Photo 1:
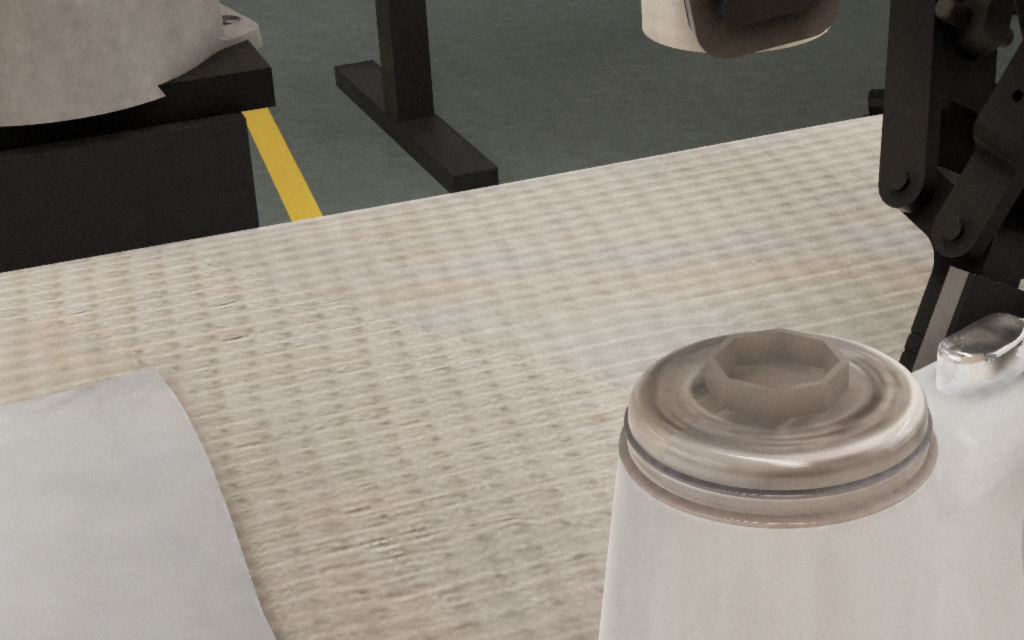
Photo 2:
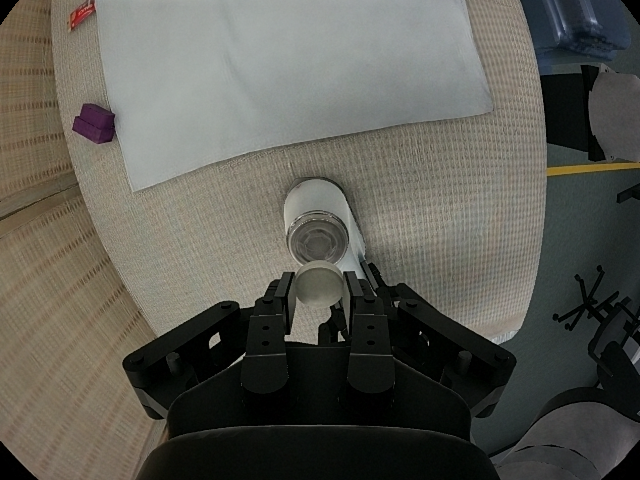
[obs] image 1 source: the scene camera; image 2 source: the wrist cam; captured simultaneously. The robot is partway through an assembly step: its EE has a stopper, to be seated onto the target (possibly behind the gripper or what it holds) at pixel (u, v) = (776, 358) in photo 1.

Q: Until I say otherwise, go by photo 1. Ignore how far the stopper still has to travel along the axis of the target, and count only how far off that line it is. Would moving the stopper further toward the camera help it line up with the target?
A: No
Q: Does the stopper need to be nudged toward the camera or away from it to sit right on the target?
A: Away from it
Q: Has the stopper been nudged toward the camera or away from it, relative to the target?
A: Toward it
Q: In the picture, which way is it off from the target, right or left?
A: left
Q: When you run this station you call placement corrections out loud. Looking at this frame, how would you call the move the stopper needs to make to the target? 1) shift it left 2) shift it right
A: 2
